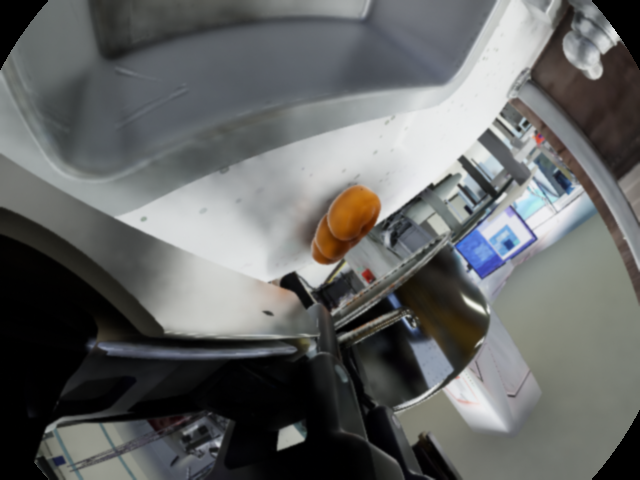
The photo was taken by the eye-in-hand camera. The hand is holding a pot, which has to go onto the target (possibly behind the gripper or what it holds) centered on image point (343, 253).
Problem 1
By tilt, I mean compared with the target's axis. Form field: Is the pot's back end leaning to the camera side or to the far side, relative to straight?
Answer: The back end leans 4° to the far side.
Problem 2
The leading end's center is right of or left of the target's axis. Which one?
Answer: Left
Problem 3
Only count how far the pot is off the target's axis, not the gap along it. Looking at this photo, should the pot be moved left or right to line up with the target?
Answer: It should be moved right.
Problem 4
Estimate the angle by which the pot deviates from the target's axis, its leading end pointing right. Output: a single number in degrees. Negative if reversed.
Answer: 2
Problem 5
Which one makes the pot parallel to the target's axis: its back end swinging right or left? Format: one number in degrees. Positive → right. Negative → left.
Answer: 2
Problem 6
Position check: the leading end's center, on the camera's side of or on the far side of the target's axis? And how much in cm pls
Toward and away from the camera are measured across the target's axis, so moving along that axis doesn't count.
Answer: Hard to tell from this view: somewhere between 0.10 cm to the far side and 1.60 cm to the far side. I'd look again from closer, or from another side.
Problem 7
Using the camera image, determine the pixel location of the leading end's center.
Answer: (368, 290)
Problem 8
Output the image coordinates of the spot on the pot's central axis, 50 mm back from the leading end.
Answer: (409, 348)
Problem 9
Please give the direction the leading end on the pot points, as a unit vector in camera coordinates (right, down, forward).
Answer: [-0.57, -0.80, 0.22]
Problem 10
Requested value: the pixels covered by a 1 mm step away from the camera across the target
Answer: 0.3
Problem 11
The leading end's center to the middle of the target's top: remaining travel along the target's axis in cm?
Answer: 2.83 cm
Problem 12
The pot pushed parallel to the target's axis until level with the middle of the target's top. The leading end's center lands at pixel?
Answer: (342, 257)
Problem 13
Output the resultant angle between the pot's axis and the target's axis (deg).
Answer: 4 degrees
